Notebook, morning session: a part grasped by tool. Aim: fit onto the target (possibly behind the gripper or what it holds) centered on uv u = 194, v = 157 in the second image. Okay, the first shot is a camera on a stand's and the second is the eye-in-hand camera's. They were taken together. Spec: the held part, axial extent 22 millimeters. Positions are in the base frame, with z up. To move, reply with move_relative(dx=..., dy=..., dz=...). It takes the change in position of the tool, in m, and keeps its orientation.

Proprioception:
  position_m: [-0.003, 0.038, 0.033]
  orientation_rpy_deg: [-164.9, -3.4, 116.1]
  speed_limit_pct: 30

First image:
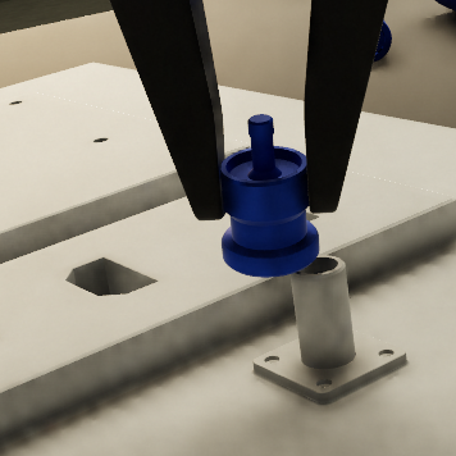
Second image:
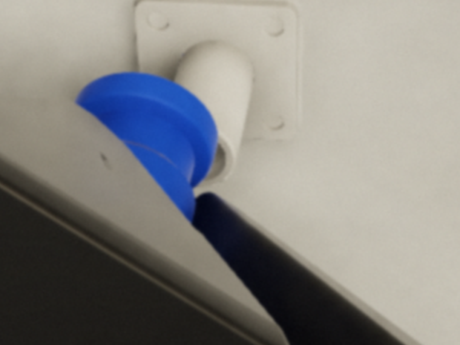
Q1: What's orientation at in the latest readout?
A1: [-164.9, -3.4, 116.1]
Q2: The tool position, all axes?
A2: [-0.003, 0.038, 0.033]
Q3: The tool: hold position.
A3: move_relative(dx=0.000, dy=0.000, dz=0.000)
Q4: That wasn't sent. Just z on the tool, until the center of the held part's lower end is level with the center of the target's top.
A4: move_relative(dx=0.000, dy=0.000, dz=-0.002)
